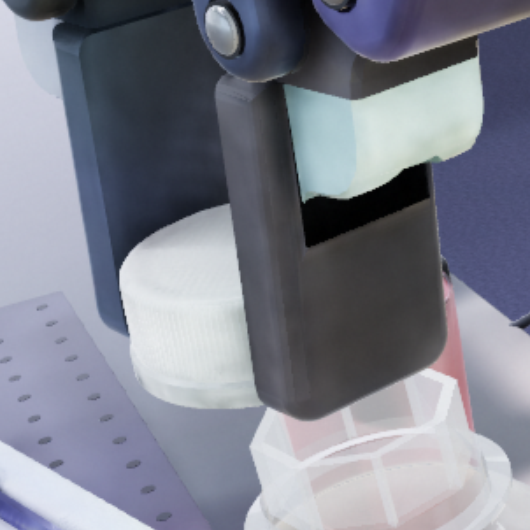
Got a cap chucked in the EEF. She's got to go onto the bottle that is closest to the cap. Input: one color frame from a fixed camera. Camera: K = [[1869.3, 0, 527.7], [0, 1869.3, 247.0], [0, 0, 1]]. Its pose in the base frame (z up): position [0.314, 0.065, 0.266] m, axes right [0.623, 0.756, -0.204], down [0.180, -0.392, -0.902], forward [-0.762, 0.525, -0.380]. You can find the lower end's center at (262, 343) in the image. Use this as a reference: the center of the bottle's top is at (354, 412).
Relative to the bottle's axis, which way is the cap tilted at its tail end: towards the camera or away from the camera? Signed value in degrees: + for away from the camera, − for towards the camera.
-3.7
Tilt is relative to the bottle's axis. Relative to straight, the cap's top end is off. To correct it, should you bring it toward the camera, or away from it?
away
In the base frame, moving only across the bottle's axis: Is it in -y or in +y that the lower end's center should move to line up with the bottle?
+y
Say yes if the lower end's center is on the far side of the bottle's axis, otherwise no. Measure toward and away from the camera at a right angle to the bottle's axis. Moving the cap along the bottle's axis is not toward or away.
yes
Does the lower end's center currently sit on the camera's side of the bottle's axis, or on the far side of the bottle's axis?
far side
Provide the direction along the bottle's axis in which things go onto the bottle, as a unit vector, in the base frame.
[0.00, 0.00, -1.00]
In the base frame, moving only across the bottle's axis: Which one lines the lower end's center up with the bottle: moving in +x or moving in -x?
+x
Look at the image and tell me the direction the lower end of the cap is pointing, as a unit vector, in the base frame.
[-0.09, -0.03, -1.00]
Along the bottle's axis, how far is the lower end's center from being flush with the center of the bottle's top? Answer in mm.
6.3 mm
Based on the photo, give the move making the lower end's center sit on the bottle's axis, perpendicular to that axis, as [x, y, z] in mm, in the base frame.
[13.1, 2.1, 0.0]
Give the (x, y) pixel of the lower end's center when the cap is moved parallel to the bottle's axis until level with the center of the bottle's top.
(276, 392)
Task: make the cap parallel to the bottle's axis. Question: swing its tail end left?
yes
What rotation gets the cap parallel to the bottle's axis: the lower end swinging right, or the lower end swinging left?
right
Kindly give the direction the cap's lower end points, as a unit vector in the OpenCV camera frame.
[0.13, 0.89, 0.43]
